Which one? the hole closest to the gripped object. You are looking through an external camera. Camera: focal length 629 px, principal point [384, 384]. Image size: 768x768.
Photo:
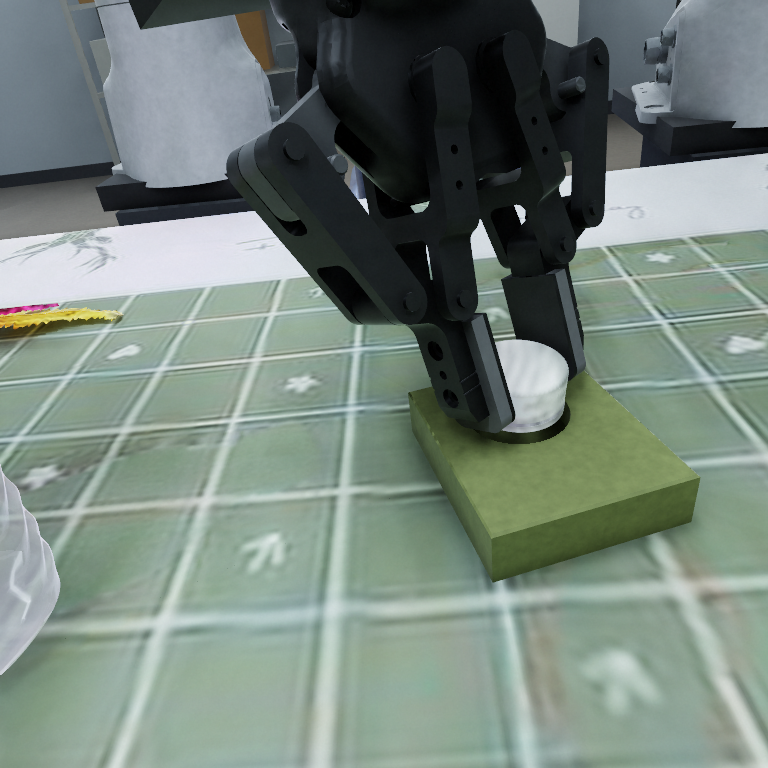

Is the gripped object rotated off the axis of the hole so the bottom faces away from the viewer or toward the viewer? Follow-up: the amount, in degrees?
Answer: 4° away
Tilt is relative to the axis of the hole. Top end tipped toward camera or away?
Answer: toward
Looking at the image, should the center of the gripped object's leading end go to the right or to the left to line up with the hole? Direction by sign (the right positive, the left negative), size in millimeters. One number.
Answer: 0.2
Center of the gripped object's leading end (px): [516, 402]
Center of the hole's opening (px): [517, 412]
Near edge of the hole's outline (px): [517, 444]
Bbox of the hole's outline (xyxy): [465, 384, 570, 443]
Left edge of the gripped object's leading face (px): [470, 400]
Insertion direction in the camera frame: [0.11, 0.84, 0.54]
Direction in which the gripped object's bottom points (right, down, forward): [0.06, 0.80, 0.60]
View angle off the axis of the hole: 54°
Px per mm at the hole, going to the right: 3.0
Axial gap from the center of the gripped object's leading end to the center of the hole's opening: 4.0 mm
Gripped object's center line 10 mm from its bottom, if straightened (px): [516, 377]
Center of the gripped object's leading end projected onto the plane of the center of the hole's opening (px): [516, 412]
